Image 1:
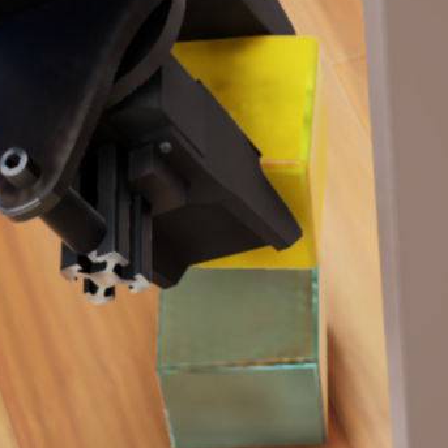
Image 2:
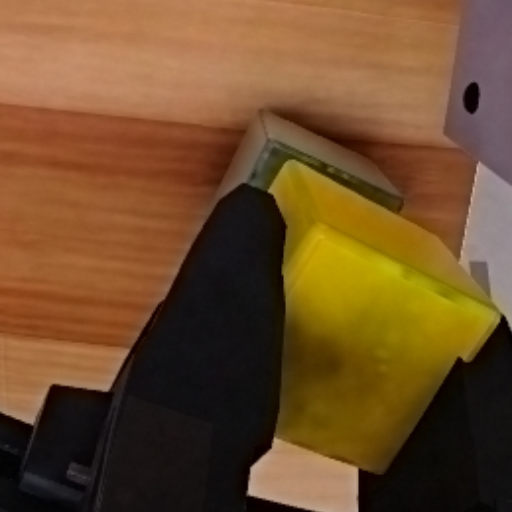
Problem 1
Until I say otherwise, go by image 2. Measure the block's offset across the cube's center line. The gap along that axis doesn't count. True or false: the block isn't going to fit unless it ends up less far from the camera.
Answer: False
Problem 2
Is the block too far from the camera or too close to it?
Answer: Too close to the camera, by 3.9 mm.
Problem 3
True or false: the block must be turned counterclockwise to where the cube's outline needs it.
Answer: True
